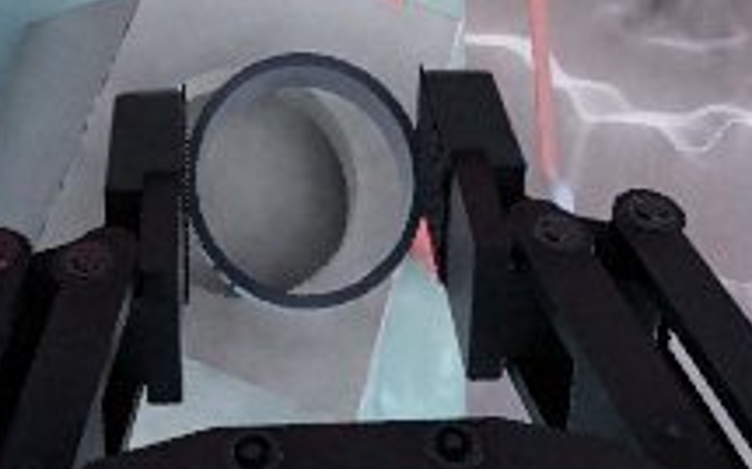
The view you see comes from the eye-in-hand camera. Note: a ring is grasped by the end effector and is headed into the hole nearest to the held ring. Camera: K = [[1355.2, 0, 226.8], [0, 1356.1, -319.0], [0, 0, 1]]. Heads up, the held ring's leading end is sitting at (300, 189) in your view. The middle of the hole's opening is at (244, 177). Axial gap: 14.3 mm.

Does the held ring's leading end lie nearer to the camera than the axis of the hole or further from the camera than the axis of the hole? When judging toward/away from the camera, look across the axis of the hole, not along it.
Nearer
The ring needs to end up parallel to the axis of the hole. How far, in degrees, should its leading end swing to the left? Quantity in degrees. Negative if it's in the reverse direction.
1
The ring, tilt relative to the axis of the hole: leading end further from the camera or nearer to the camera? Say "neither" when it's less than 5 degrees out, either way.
Further
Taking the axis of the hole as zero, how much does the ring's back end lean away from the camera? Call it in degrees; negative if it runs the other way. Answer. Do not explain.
-11
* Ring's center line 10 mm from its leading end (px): (303, 180)
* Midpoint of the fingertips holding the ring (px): (301, 120)
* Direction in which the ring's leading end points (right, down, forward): [0.01, 0.45, 0.89]
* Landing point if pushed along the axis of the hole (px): (288, 221)
